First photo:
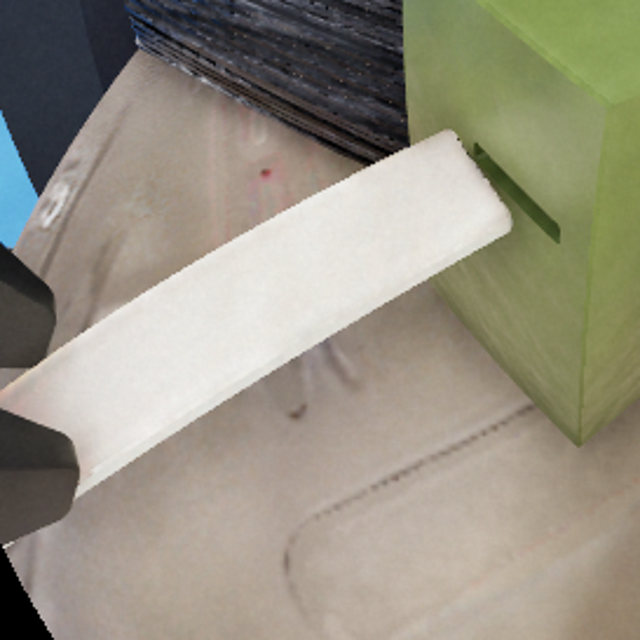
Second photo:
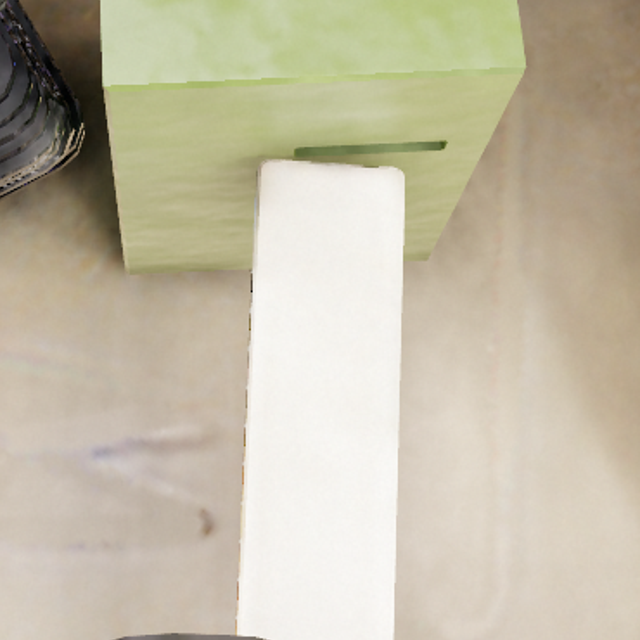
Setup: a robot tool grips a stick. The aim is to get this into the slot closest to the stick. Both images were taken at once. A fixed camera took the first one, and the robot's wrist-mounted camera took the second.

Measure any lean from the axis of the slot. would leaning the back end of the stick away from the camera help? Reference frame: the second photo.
no
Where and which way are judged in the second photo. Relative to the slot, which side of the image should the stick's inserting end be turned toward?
Left
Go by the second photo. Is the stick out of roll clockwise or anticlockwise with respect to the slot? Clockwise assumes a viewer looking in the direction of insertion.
Clockwise
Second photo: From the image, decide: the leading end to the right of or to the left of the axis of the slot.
Left
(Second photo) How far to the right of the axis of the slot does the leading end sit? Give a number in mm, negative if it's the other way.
-4.9
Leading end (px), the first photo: [481, 174]
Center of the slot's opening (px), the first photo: [513, 190]
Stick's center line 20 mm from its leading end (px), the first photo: [344, 247]
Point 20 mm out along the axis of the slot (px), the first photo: [374, 262]
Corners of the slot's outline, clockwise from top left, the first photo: [474, 139], [560, 226], [559, 246], [474, 159]
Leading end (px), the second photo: [330, 164]
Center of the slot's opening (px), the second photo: [370, 148]
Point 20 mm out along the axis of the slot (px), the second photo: [385, 308]
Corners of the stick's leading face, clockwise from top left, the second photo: [258, 157], [405, 167], [401, 171], [256, 162]
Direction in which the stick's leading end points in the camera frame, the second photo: [0.05, -0.98, 0.20]
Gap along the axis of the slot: 1.7 mm
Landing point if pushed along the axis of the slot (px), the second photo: [329, 151]
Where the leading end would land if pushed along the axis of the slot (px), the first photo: [492, 169]
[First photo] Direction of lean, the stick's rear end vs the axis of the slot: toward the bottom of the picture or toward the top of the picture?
Down
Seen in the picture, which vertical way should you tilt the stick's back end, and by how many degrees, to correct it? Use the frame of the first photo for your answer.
Up, 1.7°
